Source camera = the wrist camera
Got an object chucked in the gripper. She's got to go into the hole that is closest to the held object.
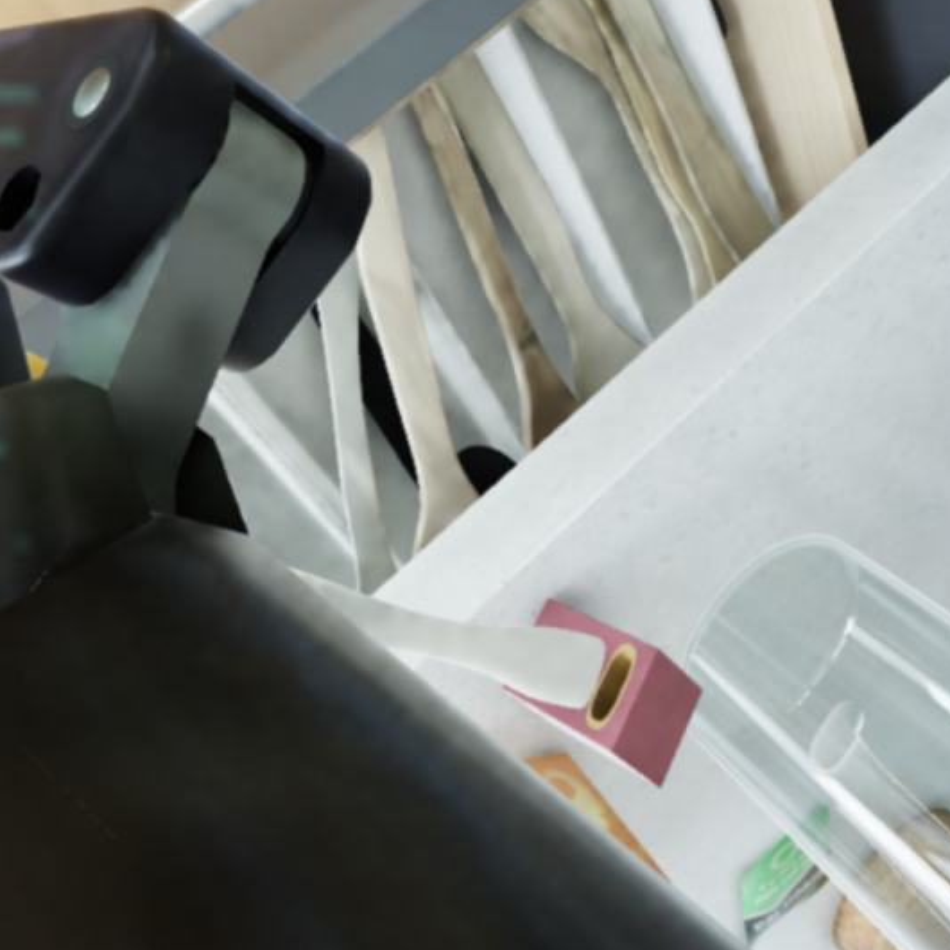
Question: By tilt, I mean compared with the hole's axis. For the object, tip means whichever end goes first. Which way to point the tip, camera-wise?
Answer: Toward the camera.

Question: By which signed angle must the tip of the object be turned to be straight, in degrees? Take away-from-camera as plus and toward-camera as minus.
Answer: -6°

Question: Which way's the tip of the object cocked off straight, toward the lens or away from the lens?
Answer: Away

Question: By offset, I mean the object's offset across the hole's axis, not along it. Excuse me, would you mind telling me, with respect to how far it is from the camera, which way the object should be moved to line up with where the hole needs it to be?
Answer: Farther from the camera

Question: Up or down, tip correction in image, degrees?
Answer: Down 14°

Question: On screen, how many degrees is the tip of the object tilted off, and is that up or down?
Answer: 14°, up

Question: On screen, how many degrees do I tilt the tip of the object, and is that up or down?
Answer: 14°, down
